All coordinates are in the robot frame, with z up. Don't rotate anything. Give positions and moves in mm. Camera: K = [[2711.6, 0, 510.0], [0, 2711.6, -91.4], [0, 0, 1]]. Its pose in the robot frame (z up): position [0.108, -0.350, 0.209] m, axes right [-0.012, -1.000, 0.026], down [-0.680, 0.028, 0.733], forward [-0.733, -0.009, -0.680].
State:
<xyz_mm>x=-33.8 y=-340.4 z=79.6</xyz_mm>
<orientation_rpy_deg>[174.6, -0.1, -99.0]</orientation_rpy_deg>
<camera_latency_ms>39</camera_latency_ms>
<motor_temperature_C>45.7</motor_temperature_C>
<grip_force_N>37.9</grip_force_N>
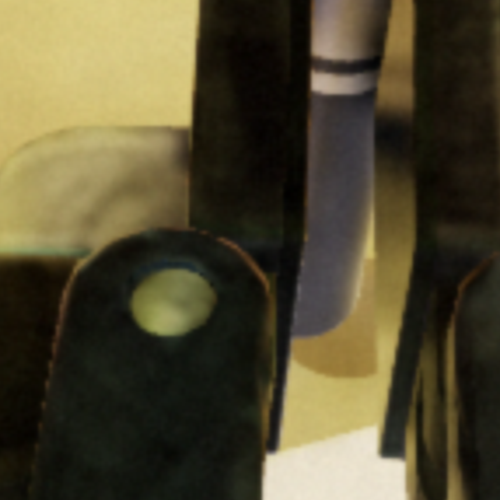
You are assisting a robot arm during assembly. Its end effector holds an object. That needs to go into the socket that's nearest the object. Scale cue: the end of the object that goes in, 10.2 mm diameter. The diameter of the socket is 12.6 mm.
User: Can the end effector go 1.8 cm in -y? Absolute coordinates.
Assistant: x=-33.8 y=-358.4 z=79.6
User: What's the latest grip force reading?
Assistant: 37.9 N
